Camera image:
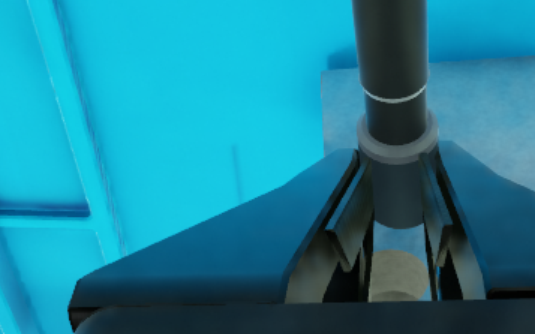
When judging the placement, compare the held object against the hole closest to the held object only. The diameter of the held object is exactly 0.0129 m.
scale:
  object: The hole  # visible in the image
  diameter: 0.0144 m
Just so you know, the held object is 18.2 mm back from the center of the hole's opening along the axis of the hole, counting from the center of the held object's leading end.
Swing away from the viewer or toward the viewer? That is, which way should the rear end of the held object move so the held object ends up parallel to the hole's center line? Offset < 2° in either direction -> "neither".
away

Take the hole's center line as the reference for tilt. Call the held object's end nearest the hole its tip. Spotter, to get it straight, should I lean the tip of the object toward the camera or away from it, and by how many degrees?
Toward the camera, 5.0°

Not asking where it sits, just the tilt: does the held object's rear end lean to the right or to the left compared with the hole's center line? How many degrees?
left, 1.1°

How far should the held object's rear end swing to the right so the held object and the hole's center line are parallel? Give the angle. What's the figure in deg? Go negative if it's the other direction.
+1.1

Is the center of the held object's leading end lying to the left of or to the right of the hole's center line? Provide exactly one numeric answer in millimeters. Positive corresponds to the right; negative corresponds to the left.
+2.8

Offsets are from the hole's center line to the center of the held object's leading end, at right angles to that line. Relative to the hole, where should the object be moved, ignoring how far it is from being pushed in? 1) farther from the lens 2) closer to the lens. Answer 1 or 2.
2

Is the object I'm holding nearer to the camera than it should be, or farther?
It's farther than it should be.

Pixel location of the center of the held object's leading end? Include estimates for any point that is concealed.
(402, 202)

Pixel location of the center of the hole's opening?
(389, 278)

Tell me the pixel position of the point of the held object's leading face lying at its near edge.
(403, 232)

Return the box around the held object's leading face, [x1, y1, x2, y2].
[364, 173, 439, 232]

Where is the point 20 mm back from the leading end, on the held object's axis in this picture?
(397, 122)

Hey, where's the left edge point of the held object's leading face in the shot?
(364, 204)

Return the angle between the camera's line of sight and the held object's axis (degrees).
38.6°

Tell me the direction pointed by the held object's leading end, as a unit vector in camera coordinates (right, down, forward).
[0.05, 0.60, 0.80]

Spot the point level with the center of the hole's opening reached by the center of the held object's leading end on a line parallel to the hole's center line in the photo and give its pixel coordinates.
(404, 269)
